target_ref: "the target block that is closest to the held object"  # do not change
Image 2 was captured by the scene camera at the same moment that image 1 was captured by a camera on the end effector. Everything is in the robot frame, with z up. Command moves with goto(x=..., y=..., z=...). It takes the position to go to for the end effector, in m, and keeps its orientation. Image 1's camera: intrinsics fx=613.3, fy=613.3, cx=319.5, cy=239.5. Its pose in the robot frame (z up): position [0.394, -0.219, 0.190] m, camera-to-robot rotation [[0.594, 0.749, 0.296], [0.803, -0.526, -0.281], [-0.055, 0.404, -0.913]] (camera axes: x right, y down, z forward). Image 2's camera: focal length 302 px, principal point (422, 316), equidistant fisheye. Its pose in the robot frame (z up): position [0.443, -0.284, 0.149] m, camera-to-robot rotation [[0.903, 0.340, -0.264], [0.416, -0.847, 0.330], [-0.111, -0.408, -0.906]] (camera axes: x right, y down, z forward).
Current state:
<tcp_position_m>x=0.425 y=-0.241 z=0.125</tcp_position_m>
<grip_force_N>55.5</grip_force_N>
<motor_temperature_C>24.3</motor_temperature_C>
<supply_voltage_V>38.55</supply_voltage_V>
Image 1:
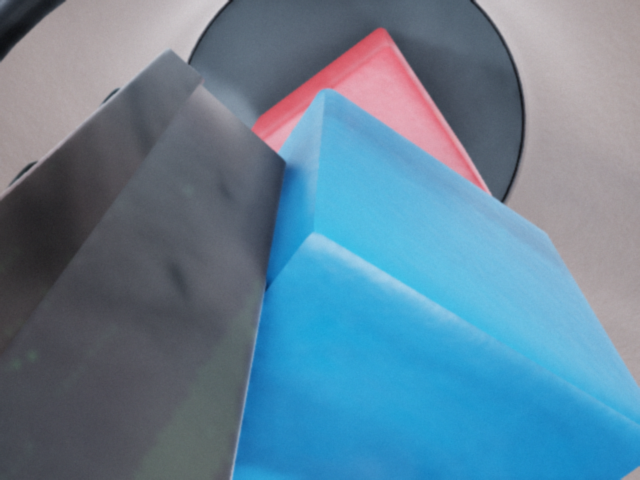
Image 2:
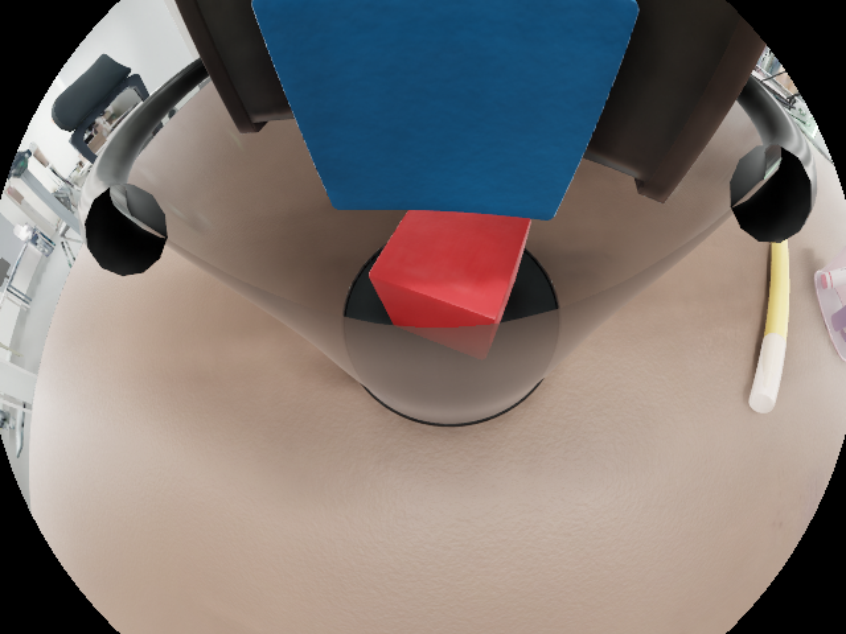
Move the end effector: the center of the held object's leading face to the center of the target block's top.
goto(x=0.425, y=-0.240, z=0.094)
